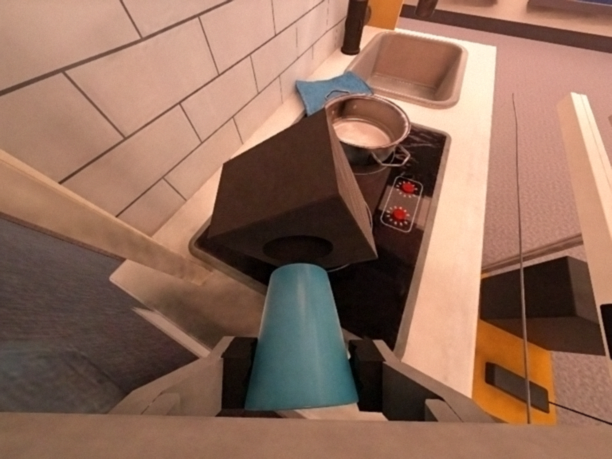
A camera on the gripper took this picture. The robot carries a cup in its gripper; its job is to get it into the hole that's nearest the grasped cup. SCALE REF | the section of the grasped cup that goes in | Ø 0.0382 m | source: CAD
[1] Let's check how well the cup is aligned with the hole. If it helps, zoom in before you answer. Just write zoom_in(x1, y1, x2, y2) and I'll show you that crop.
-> zoom_in(200, 170, 460, 430)
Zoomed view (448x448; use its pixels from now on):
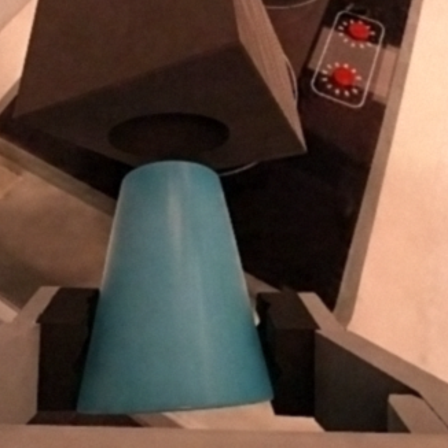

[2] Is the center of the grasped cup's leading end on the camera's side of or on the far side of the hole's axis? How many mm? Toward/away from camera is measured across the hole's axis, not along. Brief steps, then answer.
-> Leading end at (171, 185), hole at (169, 139)
Gap along the axis ≈ 14.3 mm
Pushed straight in, it lands at (169, 143)
Its miss has a component of 4.8 px away from the camera
Scale that way ≈ 1.04 px/mm
Offset = 4.8 / 1.04 = 4.6 mm
Final answer: Far side, 4.6 mm

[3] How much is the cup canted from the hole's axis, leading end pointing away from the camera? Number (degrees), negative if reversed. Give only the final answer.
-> 13
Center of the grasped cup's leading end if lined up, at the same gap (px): (170, 181)
